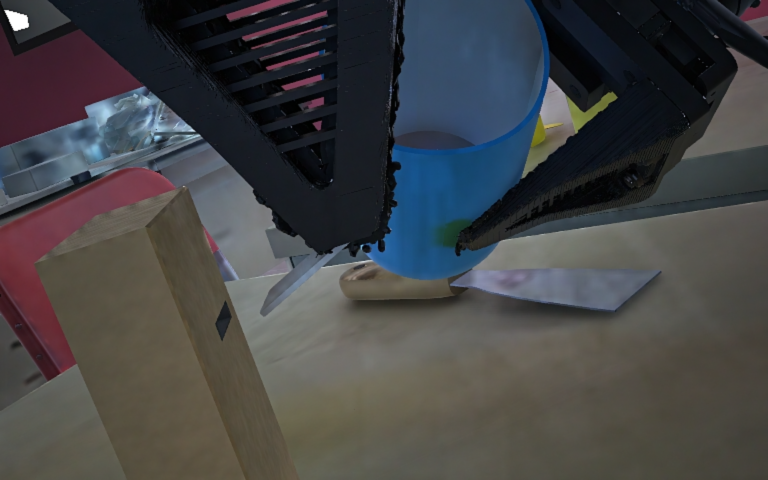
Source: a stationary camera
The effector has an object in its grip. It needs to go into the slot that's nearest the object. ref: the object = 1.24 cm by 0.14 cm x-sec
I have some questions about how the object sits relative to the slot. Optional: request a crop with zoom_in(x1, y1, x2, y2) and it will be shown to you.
zoom_in(200, 210, 390, 400)
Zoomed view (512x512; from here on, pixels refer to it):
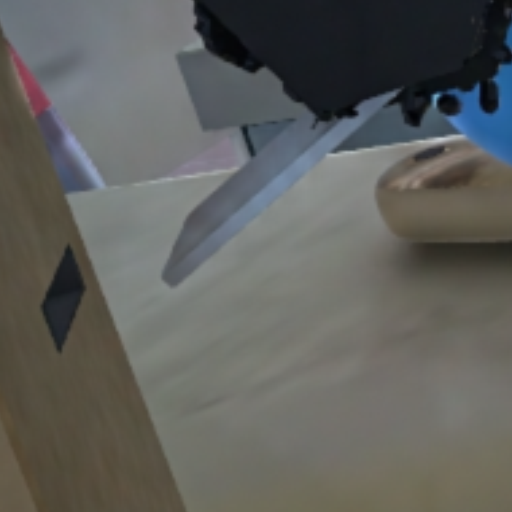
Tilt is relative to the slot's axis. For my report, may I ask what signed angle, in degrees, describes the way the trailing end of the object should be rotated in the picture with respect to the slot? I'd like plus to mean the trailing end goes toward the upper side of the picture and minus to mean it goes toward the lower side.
-21°
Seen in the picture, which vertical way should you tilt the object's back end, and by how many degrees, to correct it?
Down, 21°
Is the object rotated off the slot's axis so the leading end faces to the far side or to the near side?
Far side
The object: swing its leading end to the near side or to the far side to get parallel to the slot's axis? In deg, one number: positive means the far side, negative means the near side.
-18
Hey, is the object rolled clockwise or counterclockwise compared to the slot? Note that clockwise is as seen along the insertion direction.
Counterclockwise
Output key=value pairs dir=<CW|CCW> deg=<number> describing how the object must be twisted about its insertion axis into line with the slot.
dir=CW deg=5
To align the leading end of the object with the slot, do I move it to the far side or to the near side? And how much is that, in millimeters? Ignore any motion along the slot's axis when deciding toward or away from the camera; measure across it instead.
1.4 mm to the near side
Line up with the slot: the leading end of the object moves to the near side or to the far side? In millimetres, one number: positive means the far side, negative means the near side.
-1.4
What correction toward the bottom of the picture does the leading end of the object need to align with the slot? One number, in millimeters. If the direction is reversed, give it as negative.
0.5
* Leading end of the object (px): (178, 253)
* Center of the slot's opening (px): (64, 296)
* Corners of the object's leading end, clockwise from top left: (185, 215), (197, 227), (170, 292), (157, 280)
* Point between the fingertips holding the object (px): (411, 68)
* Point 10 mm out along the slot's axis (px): (177, 259)
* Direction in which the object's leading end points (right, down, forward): [-0.72, 0.62, 0.31]
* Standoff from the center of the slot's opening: 9.9 mm
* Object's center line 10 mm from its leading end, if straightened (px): (291, 216)
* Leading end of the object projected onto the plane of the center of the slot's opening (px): (66, 289)
